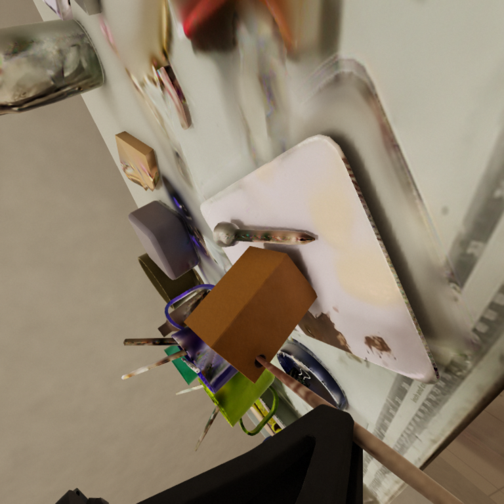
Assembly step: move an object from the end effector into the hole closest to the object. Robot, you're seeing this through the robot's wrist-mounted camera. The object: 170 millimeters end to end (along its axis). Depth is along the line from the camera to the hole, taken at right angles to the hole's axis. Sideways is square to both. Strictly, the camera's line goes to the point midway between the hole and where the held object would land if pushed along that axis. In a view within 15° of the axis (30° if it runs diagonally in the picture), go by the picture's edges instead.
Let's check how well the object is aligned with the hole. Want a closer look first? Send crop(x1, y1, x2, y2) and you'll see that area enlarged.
crop(210, 310, 310, 410)
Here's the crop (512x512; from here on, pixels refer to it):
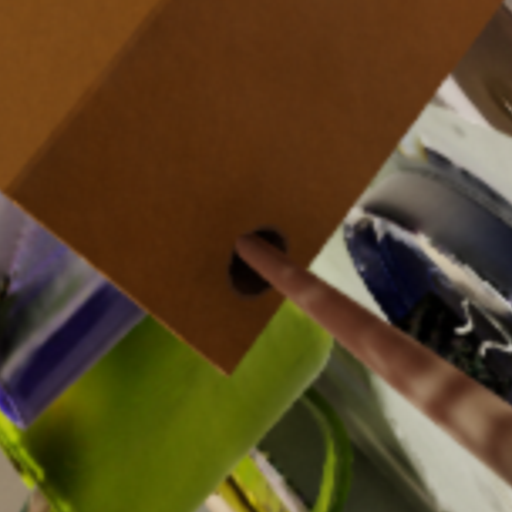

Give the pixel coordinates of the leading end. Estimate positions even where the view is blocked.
[241, 241]

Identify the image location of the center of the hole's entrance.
[258, 262]

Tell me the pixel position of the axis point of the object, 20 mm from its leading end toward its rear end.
[320, 301]

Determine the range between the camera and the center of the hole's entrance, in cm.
19.5 cm

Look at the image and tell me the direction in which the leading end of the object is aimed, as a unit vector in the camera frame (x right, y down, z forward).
[-0.41, 0.00, 0.91]

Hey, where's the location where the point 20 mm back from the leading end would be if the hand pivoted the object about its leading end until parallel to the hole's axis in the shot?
[343, 319]

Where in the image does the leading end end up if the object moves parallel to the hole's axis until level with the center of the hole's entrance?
[234, 235]

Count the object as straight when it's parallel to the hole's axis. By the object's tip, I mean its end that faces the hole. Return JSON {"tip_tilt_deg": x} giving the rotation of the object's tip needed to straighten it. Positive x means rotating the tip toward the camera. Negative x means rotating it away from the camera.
{"tip_tilt_deg": 12}

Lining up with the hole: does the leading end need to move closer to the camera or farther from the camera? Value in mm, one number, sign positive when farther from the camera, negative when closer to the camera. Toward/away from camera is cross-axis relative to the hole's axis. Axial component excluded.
6

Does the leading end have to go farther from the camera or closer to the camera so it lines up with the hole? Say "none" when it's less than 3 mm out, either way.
farther

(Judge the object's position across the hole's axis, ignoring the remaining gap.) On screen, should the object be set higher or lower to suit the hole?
lower

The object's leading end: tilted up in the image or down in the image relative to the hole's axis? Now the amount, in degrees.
0°
